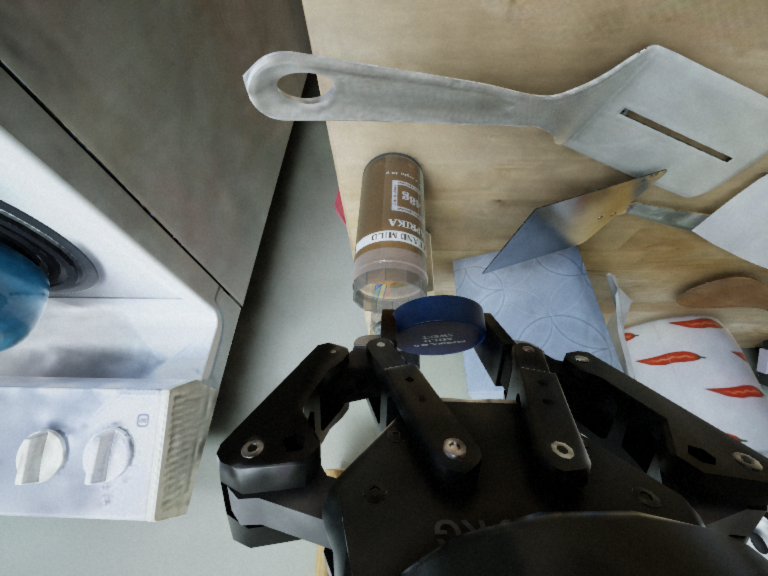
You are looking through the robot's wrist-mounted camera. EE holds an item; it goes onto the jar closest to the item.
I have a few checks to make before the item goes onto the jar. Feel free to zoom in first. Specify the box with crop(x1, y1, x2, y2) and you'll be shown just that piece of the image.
crop(250, 130, 540, 420)
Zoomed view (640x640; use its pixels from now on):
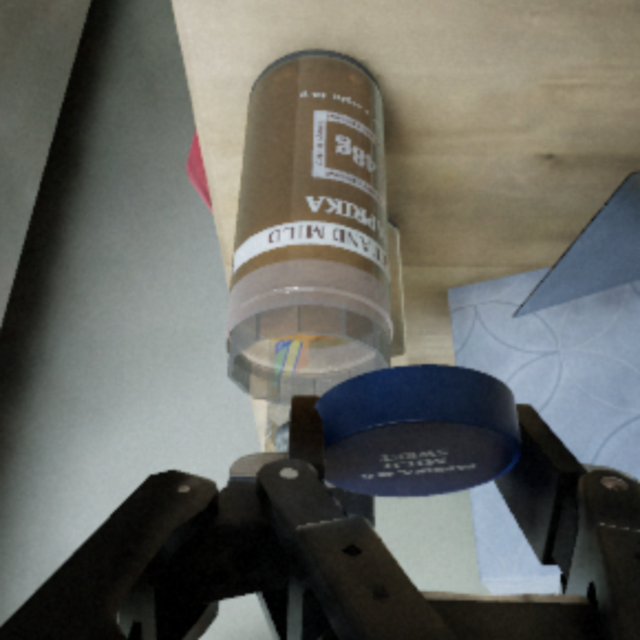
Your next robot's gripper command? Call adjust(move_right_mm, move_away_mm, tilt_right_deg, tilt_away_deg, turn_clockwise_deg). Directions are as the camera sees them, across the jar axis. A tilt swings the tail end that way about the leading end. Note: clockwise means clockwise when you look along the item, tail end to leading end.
adjust(-25.6, 2.0, -2, 2, 0)
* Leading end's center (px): [411, 413]
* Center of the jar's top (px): [307, 373]
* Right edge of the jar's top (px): [390, 371]
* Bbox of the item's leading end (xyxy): [311, 363, 514, 452]
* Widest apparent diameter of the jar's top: 163 px
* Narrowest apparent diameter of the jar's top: 75 px
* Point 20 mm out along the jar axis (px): [306, 446]
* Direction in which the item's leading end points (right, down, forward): [0.00, -0.85, 0.52]
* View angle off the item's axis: 64.5°
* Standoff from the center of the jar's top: 12.6 mm
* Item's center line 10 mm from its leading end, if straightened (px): [413, 452]
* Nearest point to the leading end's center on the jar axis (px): [307, 418]
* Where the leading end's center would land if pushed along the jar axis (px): [408, 367]
